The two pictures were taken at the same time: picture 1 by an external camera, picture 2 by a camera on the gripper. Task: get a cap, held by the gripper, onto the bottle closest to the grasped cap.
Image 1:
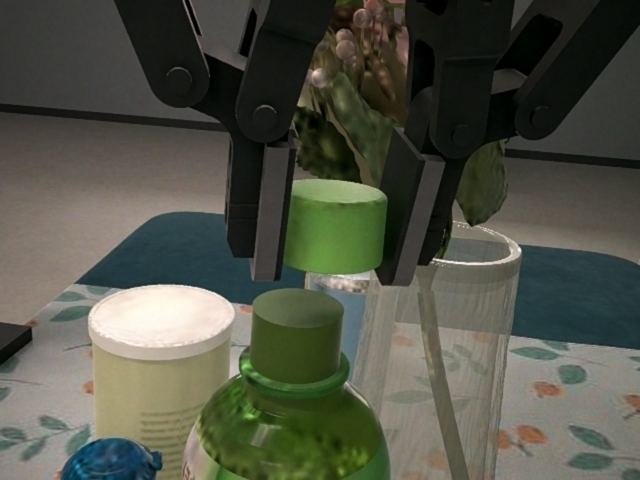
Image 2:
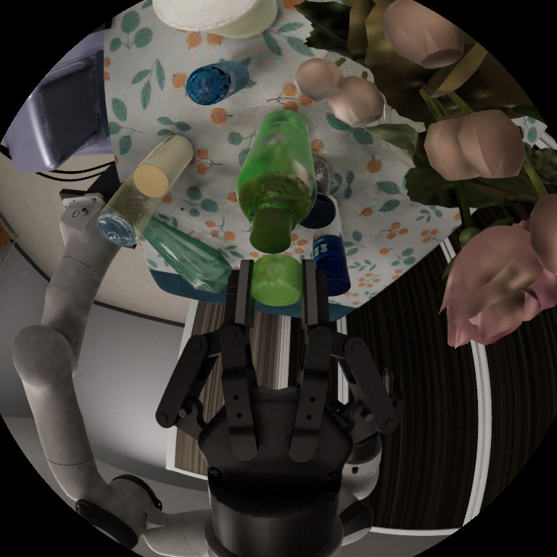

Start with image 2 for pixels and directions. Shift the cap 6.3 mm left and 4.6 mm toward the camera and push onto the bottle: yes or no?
Yes. It's already straight, so go ahead.
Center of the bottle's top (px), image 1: (298, 306)
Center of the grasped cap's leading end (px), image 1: (327, 255)
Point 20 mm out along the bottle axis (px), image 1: (303, 239)
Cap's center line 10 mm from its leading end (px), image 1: (330, 219)
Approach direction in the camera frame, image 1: [-0.08, 0.94, 0.32]
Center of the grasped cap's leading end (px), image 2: (278, 269)
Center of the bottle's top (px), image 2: (270, 241)
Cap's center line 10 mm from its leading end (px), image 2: (277, 283)
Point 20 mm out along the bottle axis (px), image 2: (267, 267)
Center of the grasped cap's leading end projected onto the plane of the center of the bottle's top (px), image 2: (279, 246)
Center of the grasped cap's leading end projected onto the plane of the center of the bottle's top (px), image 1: (322, 314)
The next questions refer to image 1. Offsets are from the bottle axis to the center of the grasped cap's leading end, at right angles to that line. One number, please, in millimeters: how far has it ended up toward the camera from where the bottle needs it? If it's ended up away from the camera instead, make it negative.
+3.8 mm
